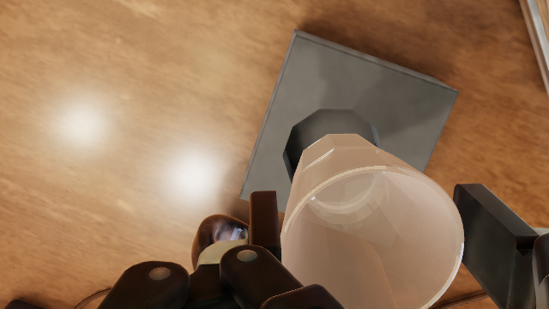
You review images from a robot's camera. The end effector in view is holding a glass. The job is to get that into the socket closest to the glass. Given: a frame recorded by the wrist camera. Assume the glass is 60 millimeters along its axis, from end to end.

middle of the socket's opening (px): (333, 156)
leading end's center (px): (339, 174)
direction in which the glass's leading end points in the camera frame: [-0.05, -0.34, 0.94]
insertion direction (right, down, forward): [0.02, -0.27, 0.96]
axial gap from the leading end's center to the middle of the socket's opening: 48 mm
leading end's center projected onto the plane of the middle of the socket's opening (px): (330, 143)
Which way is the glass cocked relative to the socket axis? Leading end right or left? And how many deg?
left, 3°
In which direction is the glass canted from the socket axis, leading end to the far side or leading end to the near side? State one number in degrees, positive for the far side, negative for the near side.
-5
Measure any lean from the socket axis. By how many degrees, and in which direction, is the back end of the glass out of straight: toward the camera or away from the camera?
5°, away from the camera
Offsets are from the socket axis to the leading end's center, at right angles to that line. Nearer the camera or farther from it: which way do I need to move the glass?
Farther from it.
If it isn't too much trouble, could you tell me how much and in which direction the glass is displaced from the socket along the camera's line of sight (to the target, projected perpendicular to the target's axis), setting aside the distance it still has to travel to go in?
7 mm toward the camera
